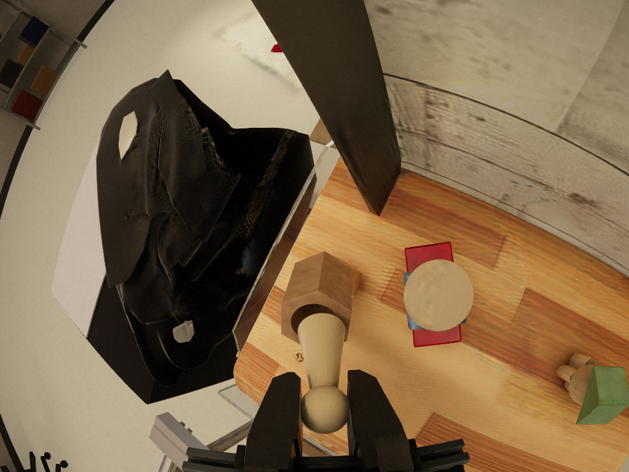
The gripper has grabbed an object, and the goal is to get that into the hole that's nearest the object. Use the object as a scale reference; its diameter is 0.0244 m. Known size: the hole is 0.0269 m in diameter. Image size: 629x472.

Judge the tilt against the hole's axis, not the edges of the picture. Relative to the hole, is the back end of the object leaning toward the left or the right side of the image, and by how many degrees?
Toward the right side, 6 degrees
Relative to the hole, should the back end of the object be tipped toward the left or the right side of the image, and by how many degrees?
Toward the left side, 6 degrees
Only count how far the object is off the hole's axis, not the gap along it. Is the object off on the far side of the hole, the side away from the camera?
No
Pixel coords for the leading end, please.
(321, 331)
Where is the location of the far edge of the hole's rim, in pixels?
(312, 341)
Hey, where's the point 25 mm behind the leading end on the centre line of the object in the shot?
(323, 366)
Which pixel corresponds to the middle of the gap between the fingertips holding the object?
(323, 386)
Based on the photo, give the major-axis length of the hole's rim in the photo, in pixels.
49
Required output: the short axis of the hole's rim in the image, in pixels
38
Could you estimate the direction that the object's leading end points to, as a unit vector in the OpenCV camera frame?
[-0.01, -0.39, 0.92]
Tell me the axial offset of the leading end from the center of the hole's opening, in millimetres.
10.3
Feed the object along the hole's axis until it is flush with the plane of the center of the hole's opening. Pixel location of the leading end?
(322, 319)
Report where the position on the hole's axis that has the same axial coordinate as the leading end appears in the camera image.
(313, 335)
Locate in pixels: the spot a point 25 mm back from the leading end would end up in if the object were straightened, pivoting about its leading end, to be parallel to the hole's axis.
(317, 365)
